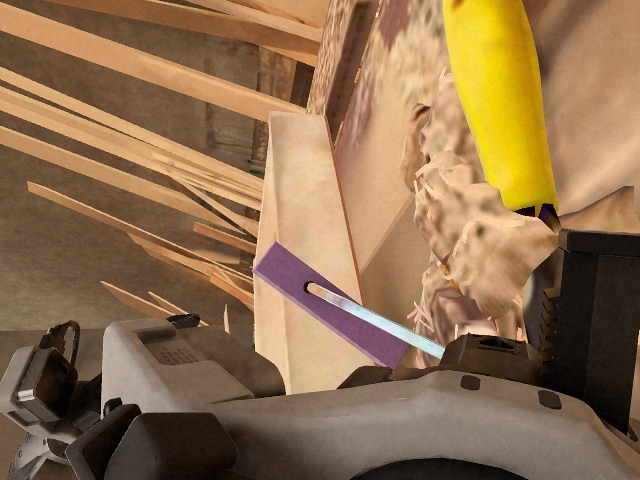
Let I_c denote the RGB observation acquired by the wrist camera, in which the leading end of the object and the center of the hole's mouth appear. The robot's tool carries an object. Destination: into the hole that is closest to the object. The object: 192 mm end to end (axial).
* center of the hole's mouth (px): (309, 287)
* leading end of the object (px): (310, 286)
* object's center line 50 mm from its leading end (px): (343, 303)
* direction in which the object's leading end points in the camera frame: [-0.41, -0.09, 0.91]
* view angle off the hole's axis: 11°
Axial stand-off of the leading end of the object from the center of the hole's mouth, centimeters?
Can't tell exactly from nearly end-on: probably 0 to 0.6 cm. A side view would help.
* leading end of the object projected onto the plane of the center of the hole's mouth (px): (310, 286)
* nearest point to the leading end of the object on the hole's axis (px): (310, 287)
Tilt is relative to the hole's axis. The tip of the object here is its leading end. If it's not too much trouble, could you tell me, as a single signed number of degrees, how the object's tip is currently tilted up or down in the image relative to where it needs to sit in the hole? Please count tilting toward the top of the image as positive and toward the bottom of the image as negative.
+12°
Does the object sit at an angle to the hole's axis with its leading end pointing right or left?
left
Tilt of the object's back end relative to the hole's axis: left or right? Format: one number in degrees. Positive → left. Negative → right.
-12
